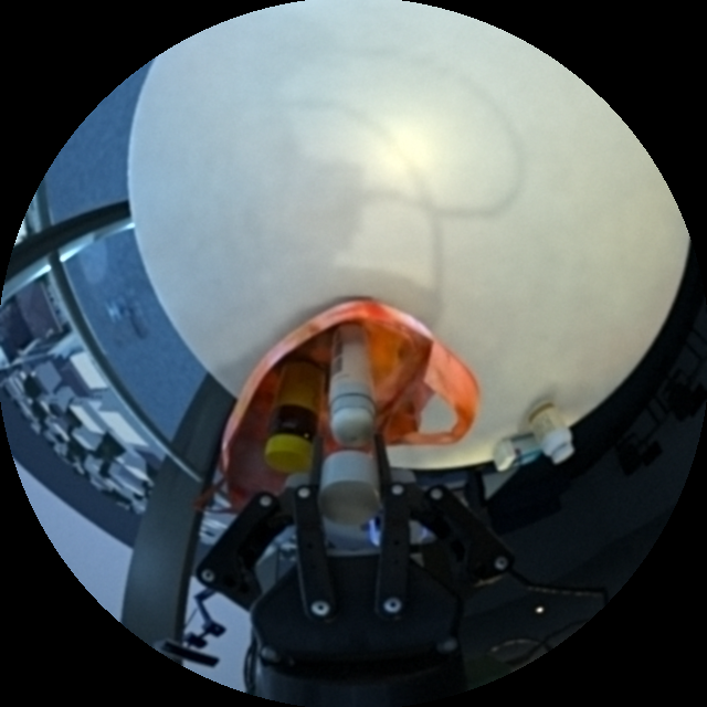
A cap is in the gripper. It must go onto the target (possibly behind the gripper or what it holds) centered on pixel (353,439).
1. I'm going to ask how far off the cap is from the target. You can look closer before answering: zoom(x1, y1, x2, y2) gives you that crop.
zoom(290, 410, 420, 540)
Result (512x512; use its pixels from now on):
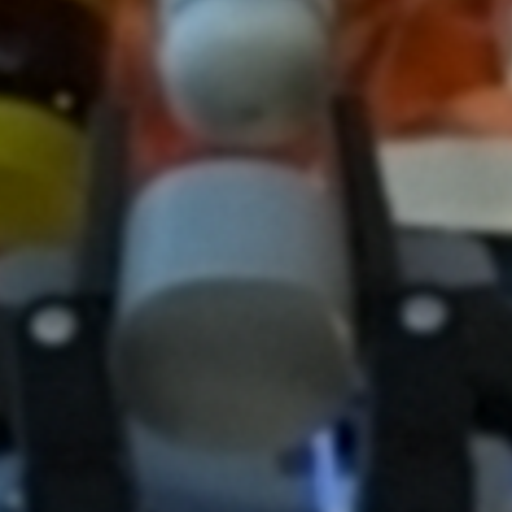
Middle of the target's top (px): (247, 115)
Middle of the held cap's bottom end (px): (236, 267)
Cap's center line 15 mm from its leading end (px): (236, 345)
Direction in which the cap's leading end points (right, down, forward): [-0.01, -0.33, 0.94]
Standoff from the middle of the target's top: 2.48 cm
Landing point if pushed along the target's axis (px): (234, 128)
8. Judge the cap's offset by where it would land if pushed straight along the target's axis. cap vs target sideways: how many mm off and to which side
2.1 mm, left
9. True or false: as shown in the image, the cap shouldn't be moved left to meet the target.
True
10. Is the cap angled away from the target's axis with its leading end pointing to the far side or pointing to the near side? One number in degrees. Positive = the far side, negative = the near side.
+18
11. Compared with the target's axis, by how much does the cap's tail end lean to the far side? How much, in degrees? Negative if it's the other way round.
-18
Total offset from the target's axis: 0.45 cm
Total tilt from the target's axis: 18°
